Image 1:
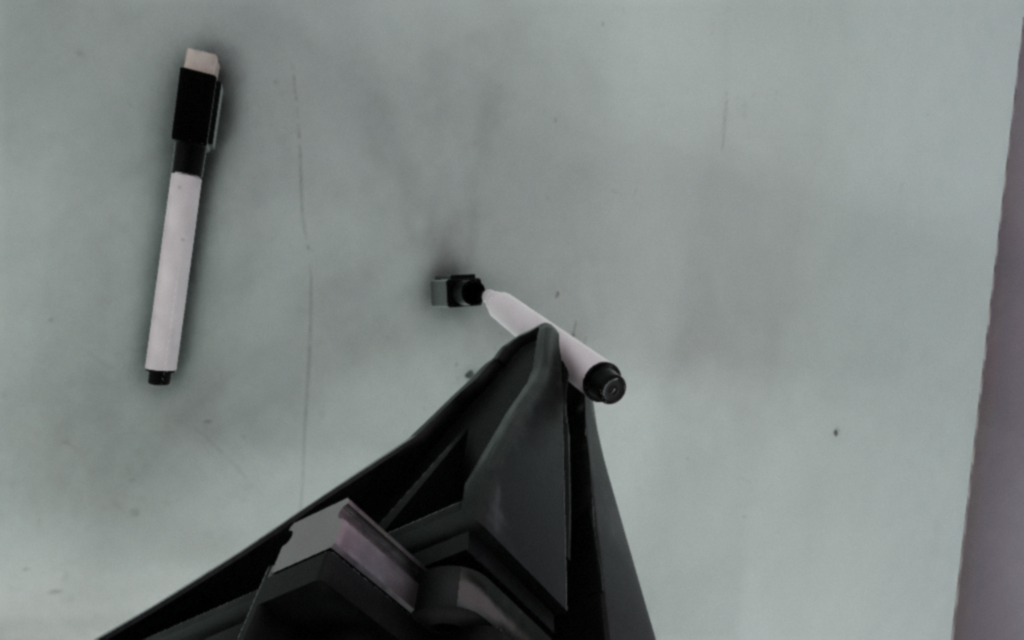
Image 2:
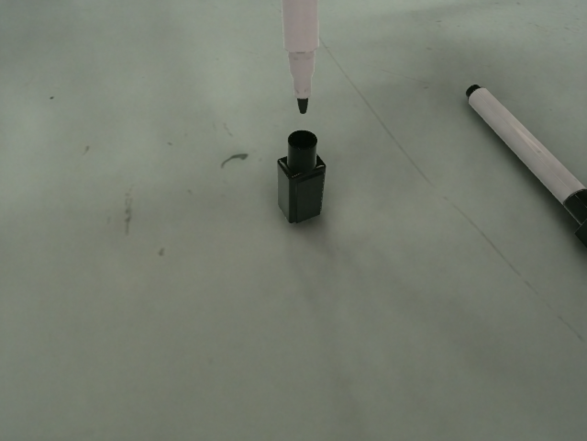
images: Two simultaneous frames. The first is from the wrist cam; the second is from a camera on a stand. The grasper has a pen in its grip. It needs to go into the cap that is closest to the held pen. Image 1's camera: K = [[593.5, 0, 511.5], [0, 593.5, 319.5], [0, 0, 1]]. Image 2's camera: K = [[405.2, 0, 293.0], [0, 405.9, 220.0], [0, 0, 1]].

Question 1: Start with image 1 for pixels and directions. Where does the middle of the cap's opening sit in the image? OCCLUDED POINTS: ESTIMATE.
(473, 292)
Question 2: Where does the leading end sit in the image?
(483, 292)
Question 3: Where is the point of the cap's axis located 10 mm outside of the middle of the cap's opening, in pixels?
(483, 292)
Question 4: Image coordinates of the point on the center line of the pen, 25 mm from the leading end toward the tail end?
(508, 311)
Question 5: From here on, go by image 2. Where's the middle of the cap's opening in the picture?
(302, 139)
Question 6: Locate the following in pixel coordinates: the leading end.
(303, 113)
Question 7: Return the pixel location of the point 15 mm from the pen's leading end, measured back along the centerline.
(301, 59)
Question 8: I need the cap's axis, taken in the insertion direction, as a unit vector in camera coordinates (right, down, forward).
[-0.02, 0.61, 0.79]
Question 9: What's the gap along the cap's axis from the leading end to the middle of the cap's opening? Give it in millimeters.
9.9 mm
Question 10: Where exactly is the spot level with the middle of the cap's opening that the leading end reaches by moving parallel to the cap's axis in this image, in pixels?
(302, 139)
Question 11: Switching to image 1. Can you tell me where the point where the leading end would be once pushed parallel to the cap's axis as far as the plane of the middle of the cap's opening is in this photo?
(474, 292)
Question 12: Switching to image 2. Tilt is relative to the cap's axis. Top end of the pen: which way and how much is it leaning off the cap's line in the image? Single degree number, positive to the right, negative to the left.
-3.9°
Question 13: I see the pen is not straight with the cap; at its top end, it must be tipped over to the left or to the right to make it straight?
It must be tipped to the right.
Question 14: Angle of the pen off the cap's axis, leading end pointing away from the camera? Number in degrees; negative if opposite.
-13.1
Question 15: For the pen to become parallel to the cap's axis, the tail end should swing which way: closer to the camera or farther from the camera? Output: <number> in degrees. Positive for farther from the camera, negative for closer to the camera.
-13.1
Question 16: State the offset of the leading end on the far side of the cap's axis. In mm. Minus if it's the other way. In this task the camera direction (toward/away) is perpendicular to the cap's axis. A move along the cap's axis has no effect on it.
0.0
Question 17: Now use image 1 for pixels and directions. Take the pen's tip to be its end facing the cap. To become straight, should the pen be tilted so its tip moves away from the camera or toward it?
It should be tilted so its tip moves toward the camera.
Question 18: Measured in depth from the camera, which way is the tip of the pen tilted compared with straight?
Away from the camera
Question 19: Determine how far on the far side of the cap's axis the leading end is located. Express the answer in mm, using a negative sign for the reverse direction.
0.2
